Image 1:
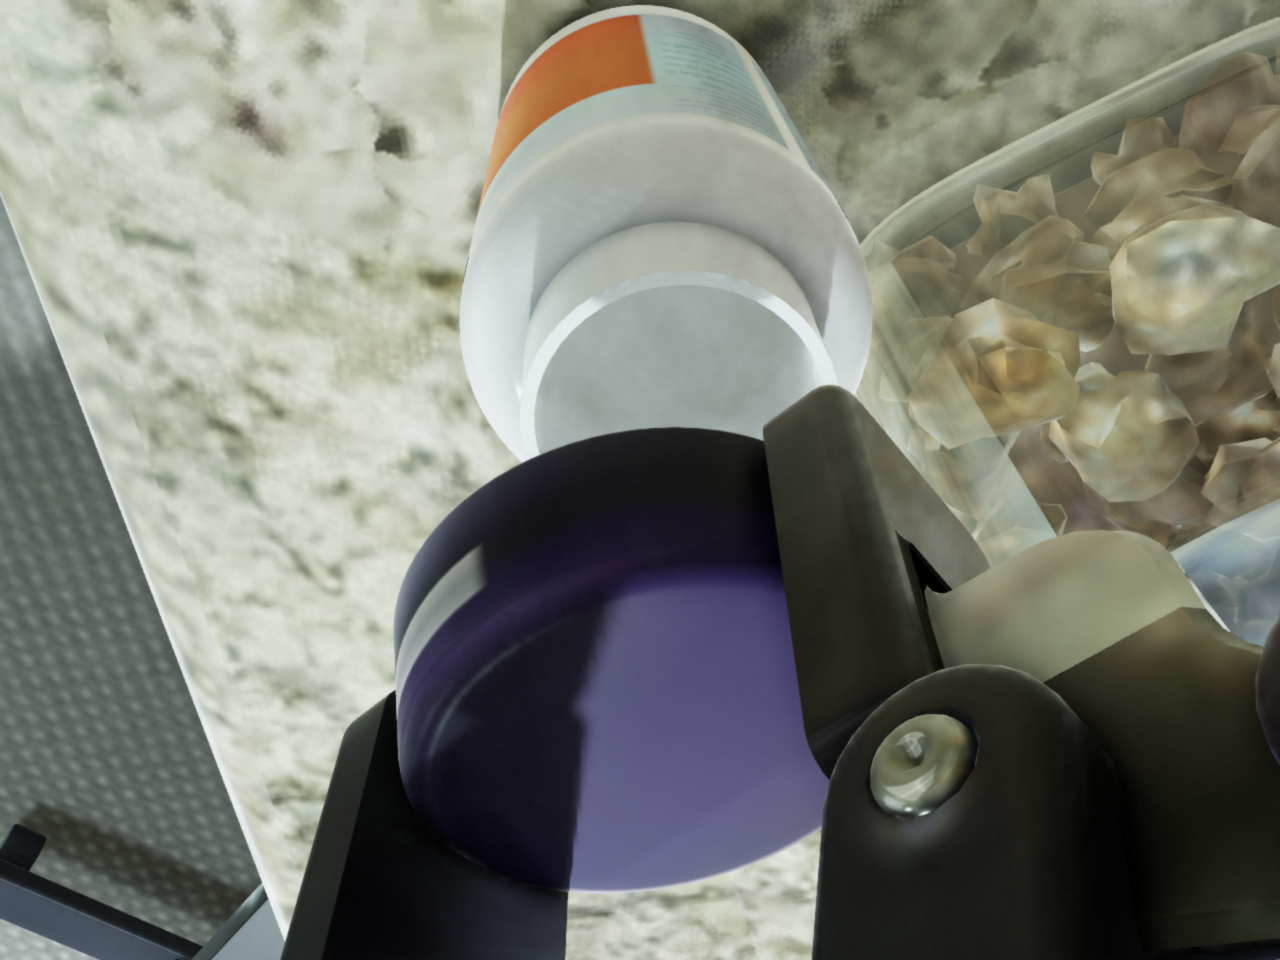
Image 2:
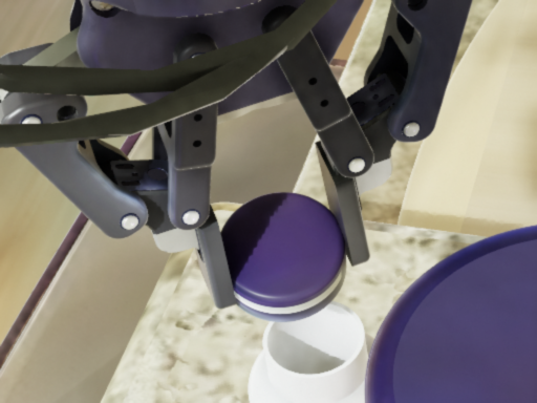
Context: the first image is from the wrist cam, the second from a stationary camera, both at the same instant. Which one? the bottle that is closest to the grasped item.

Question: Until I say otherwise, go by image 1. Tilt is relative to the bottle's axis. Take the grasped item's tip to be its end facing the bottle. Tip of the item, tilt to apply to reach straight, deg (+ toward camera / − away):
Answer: -12°
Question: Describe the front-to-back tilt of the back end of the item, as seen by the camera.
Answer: Leaning away from the camera
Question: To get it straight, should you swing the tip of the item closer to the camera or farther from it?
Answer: farther
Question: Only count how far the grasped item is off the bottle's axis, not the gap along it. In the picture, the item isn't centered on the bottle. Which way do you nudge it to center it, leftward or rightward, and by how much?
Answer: Rightward, 5.9 mm
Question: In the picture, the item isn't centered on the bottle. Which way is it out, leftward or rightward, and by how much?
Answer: Leftward, 5.9 mm
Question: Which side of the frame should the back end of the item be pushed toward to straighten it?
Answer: Left
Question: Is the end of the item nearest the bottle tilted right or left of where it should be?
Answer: left
